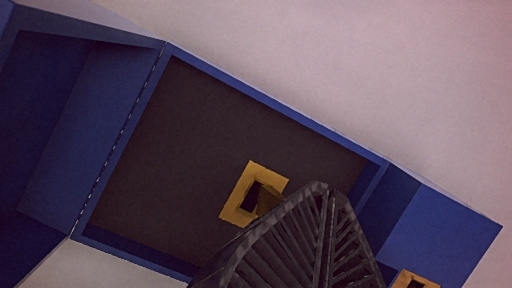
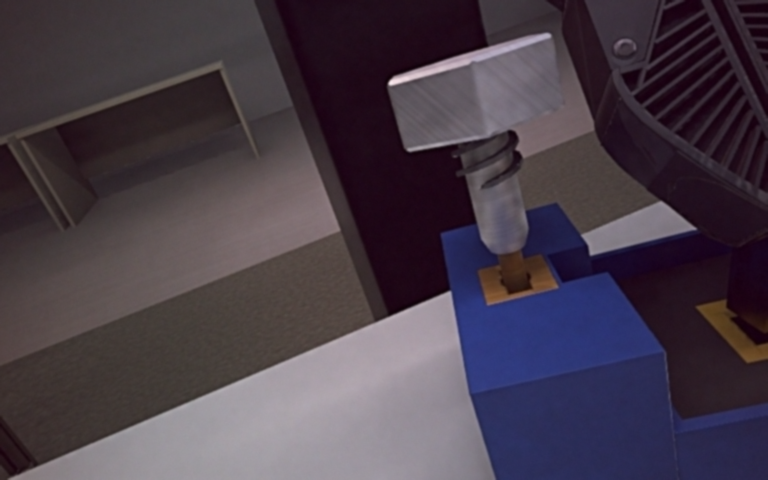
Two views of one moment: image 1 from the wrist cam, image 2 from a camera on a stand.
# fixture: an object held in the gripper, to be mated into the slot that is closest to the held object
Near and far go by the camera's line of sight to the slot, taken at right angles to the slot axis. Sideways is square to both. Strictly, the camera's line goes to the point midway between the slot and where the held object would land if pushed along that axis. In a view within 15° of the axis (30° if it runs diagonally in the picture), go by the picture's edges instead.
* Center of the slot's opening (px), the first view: (253, 198)
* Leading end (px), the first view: (263, 199)
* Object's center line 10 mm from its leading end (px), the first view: (271, 206)
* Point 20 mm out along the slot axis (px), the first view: (263, 220)
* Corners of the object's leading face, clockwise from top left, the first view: (260, 184), (271, 185), (266, 215), (255, 214)
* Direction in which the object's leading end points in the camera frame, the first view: [-0.25, -0.13, 0.96]
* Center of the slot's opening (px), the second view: (753, 324)
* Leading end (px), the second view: (751, 316)
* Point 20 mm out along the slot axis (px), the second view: (752, 260)
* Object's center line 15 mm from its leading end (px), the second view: (755, 273)
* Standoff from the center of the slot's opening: 4.9 mm
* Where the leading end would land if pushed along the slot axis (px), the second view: (751, 331)
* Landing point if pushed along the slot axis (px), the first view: (261, 195)
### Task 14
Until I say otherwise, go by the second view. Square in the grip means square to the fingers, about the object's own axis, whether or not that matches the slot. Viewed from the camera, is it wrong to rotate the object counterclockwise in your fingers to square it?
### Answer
Yes
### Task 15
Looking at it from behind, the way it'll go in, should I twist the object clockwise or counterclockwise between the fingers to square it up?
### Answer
clockwise
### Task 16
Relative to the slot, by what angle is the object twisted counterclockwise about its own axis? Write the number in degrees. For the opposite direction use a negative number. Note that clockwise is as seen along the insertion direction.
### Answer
18
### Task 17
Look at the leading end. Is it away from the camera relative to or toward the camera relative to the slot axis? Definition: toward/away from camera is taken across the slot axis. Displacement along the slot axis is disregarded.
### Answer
Toward
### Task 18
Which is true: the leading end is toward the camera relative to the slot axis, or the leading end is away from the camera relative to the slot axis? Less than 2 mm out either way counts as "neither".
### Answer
Toward
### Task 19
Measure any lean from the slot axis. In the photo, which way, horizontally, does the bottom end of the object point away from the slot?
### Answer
Left
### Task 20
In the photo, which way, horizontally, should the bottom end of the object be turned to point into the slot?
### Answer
Right
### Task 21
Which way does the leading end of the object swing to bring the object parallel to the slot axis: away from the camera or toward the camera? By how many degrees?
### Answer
8° toward
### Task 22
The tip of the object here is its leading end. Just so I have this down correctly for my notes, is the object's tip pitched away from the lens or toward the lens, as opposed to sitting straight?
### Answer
Away
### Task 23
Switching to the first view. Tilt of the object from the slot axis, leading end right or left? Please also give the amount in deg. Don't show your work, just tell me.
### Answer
7° left
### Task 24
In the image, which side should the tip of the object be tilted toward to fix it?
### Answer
Right
